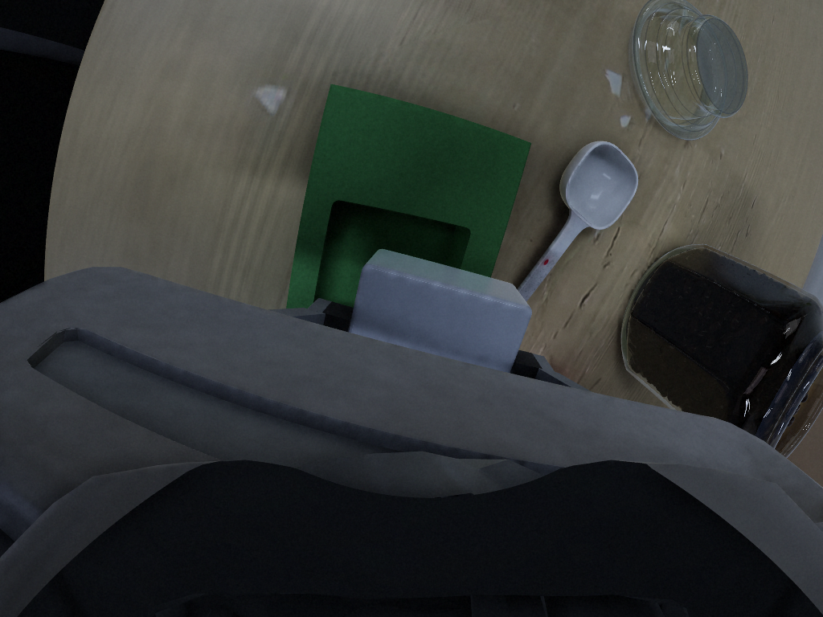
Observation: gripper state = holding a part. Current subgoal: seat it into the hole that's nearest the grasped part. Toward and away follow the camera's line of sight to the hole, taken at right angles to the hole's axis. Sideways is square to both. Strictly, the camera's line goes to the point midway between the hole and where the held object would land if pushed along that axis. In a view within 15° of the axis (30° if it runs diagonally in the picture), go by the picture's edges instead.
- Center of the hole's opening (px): [388, 281]
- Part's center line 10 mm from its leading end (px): [428, 341]
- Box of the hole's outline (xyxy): [308, 199, 472, 350]
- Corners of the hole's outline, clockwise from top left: [333, 199], [472, 228], [435, 350], [308, 335]
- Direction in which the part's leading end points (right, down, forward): [0.06, -0.32, 0.95]
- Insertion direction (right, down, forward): [-0.23, -0.41, 0.89]
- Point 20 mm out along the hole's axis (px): [398, 301]
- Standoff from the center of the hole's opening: 13 mm
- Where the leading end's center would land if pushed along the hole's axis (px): [420, 317]
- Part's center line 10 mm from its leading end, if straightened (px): [436, 343]

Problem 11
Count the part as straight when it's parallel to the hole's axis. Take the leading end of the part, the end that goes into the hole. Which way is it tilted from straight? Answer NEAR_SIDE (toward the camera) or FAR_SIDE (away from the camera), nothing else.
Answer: FAR_SIDE

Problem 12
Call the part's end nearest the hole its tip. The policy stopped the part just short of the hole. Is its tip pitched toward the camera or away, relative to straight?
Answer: Its tip is pitched away from the camera.

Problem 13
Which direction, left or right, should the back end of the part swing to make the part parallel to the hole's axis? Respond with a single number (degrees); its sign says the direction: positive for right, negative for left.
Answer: 12

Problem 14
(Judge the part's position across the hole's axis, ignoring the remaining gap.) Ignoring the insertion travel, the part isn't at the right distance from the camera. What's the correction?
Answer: Bring it closer to the camera.

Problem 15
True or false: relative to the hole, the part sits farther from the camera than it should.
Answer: True

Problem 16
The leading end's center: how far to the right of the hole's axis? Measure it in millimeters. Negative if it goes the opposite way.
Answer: 5

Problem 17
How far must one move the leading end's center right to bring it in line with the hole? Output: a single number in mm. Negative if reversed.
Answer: -5

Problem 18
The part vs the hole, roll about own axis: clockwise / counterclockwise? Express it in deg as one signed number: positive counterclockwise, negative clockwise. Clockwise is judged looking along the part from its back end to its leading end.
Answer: 0
